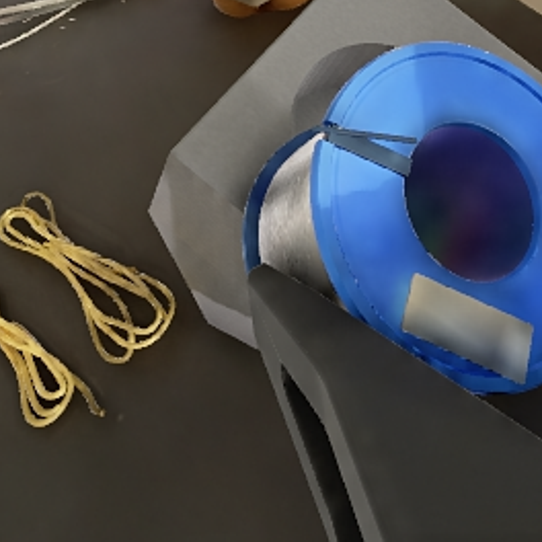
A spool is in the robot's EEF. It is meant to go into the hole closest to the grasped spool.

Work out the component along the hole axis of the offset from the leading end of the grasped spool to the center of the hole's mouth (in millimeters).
2.9 mm
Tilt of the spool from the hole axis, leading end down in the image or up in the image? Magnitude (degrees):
Up, 5°
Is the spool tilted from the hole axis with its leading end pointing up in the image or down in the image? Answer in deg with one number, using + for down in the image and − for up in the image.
-5
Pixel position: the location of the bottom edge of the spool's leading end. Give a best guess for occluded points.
(357, 372)
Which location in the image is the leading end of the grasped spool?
(356, 238)
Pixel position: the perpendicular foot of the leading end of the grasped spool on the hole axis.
(399, 132)
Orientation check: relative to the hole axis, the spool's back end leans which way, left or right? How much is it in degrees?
Right, 2°
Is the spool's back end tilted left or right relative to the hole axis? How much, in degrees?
Right, 2°
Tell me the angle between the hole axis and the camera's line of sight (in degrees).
34°
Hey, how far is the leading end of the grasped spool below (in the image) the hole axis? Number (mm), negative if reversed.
+24.4
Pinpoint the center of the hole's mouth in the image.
(394, 136)
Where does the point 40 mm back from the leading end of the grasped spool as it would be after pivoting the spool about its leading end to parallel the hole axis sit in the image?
(458, 174)
